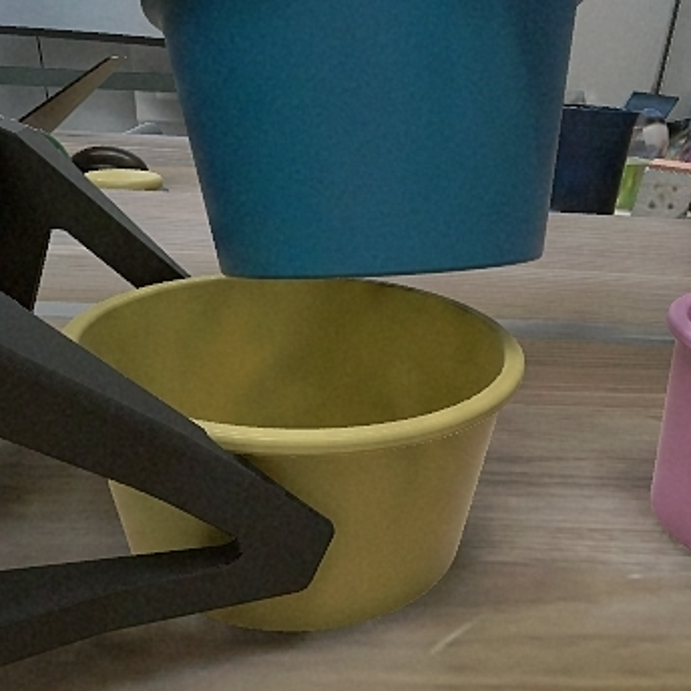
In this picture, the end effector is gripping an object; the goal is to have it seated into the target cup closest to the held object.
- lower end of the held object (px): (381, 264)
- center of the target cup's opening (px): (297, 332)
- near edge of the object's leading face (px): (387, 277)
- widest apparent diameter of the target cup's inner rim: 429 px
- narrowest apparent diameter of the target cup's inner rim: 152 px
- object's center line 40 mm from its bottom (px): (370, 46)
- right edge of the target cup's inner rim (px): (502, 341)
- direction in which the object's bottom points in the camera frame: [0.05, 0.93, 0.35]
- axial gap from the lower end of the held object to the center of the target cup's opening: 11 mm
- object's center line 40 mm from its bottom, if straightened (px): (394, 41)
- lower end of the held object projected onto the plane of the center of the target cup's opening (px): (378, 314)
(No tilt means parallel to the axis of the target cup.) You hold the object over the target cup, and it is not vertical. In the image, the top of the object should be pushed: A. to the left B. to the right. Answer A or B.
B
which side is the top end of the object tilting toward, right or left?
left
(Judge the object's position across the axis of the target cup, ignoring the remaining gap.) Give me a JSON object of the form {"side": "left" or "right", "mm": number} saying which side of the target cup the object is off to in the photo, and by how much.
{"side": "right", "mm": 17}
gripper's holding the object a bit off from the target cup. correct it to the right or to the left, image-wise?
to the left
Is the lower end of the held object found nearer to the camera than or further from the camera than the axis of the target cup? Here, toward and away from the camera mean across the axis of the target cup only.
further
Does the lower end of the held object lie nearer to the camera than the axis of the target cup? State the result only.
no
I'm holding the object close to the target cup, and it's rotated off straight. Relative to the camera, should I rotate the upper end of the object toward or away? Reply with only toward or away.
toward
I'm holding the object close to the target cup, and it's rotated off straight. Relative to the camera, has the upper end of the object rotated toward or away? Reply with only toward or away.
away
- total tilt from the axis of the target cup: 12°
